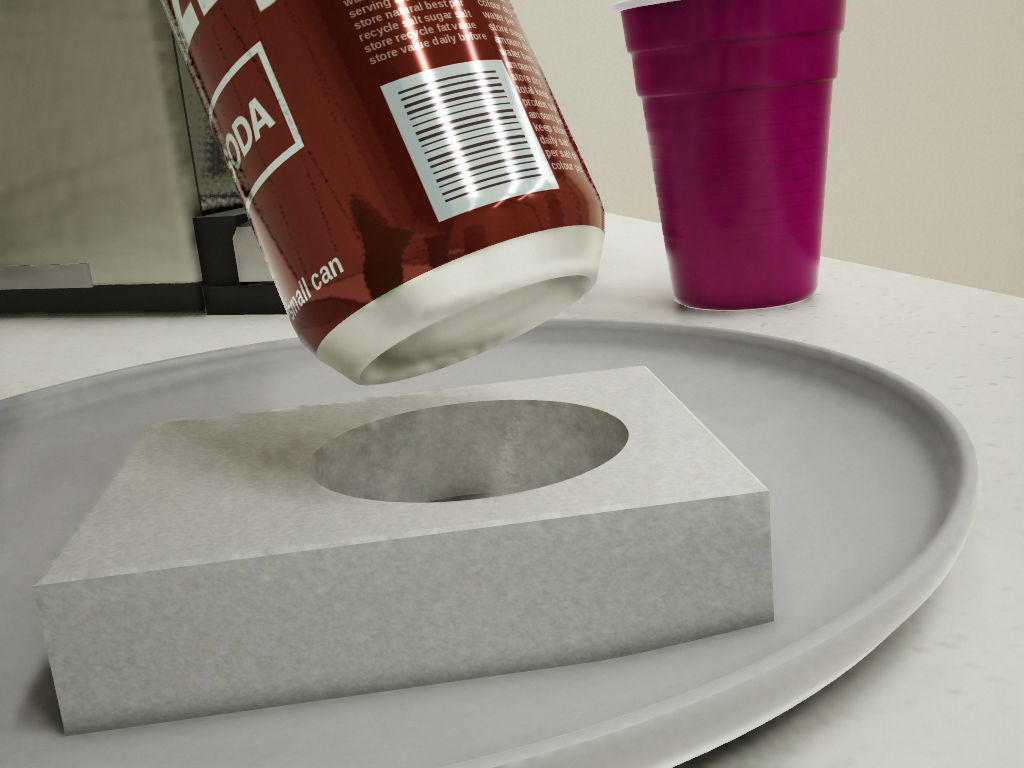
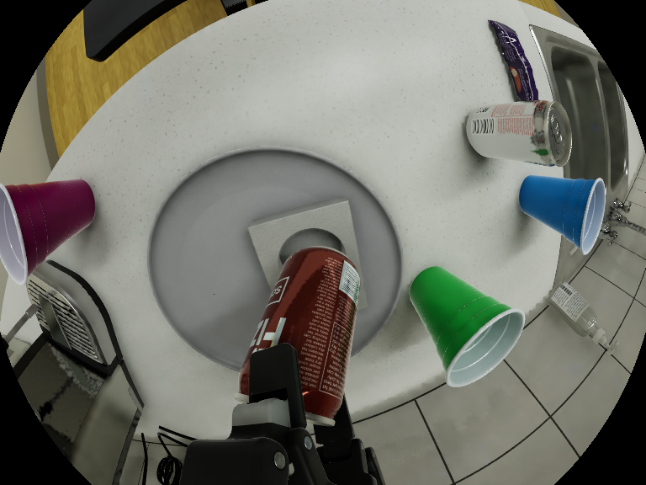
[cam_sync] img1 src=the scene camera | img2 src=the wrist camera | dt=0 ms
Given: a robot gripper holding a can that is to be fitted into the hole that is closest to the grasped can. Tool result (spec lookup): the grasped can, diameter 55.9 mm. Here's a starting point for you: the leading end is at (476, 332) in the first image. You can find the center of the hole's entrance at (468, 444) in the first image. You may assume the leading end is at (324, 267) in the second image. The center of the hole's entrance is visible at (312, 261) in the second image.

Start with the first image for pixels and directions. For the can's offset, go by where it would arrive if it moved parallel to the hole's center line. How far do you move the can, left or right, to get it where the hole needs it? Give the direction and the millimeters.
3.5 mm left
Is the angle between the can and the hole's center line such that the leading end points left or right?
right
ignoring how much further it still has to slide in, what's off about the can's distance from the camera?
it's too close
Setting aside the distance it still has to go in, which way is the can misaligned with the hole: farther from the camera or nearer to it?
Nearer
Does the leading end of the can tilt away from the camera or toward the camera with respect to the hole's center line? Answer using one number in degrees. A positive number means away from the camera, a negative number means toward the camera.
-23
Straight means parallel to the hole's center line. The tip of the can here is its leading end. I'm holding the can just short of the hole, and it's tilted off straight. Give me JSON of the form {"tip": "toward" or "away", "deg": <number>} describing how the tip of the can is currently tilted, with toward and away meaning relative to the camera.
{"tip": "toward", "deg": 23}
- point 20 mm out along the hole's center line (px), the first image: (456, 335)
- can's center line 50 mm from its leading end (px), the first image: (364, 72)
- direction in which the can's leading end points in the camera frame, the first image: [0.39, 0.91, -0.13]
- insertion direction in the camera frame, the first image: [0.09, 0.96, 0.25]
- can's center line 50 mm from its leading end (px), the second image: (307, 327)
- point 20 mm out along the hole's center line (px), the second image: (315, 272)
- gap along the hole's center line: 21.8 mm
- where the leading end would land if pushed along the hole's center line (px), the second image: (320, 255)
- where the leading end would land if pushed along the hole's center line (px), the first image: (489, 454)
